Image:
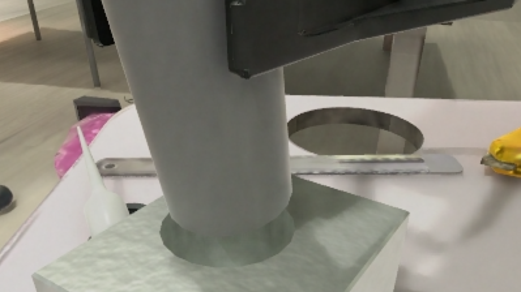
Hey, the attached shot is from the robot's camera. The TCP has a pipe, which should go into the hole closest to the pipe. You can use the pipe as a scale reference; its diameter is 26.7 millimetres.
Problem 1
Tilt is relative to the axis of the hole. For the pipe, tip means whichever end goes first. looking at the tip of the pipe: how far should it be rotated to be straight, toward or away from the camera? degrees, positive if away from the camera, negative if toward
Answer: -8.9°
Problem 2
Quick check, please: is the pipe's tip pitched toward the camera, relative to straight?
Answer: No
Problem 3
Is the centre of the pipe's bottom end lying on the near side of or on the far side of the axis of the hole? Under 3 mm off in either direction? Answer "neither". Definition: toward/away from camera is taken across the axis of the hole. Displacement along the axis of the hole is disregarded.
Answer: neither
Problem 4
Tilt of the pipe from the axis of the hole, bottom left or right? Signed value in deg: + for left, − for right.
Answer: -6.9
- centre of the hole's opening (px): [228, 225]
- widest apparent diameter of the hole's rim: 134 px
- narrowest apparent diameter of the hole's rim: 75 px
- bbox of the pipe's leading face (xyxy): [167, 155, 292, 236]
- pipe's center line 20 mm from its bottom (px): [213, 109]
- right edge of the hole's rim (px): [294, 223]
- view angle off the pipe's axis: 51.6°
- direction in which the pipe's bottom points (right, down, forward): [0.09, 0.71, 0.70]
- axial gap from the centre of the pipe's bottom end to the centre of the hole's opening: 7 mm
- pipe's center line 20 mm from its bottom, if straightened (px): [226, 101]
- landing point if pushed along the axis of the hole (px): [230, 221]
